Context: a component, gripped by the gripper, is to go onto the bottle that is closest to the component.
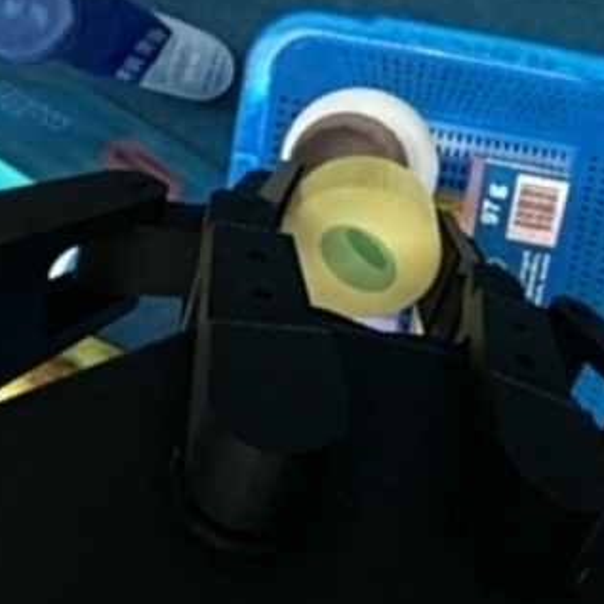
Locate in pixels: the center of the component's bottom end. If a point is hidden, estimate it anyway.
(363, 219)
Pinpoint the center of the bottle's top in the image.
(341, 176)
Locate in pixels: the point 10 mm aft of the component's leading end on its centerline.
(361, 240)
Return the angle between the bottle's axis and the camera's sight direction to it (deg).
10
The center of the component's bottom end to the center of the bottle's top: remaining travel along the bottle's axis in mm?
Hard to tell when looking along the axis: roughly 10 to 25 mm. A side view would help.
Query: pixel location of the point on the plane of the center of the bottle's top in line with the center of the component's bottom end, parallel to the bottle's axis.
(369, 210)
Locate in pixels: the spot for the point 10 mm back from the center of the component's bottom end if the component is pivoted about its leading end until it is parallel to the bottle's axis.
(359, 226)
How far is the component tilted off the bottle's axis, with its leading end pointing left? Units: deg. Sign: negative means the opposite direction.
2
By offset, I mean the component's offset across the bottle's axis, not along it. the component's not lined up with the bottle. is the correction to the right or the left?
to the left
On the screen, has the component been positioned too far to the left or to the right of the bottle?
It has been positioned too far to the right.
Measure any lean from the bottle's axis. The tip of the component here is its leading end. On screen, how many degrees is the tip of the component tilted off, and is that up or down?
23°, up
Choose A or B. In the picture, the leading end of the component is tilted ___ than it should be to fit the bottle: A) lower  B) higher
B
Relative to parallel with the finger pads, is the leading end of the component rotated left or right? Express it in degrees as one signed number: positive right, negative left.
0
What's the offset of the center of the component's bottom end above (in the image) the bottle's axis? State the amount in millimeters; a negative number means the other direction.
-11
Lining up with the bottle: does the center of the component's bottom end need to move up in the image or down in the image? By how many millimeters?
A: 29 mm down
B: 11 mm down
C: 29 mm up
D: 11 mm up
D
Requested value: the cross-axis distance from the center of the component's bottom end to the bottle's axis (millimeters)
14
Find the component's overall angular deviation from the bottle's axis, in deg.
23
